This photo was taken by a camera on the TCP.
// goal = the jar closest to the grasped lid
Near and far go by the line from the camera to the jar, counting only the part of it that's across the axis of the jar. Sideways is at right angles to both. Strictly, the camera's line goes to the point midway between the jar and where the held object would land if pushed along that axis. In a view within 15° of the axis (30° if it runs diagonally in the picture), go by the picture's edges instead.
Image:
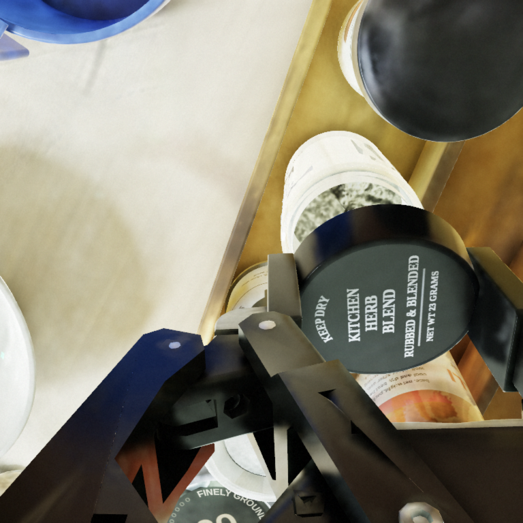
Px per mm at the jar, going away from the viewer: 3.1
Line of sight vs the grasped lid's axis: 42°
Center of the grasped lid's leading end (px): (376, 277)
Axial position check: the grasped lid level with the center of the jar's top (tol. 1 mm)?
No
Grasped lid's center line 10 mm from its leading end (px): (382, 302)
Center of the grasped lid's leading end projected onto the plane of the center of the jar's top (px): (367, 253)
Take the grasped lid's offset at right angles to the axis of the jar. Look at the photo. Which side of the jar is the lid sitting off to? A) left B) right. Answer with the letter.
B
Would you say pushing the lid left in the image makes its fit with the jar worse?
No
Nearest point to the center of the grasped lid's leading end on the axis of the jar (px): (364, 269)
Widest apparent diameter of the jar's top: 145 px
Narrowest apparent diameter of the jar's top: 135 px
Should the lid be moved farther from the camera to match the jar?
No
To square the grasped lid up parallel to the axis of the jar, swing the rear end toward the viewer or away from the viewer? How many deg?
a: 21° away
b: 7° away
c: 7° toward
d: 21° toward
d
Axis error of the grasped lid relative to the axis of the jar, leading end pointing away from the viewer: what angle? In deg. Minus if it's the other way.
-21
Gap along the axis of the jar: 21.6 mm
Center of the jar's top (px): (356, 246)
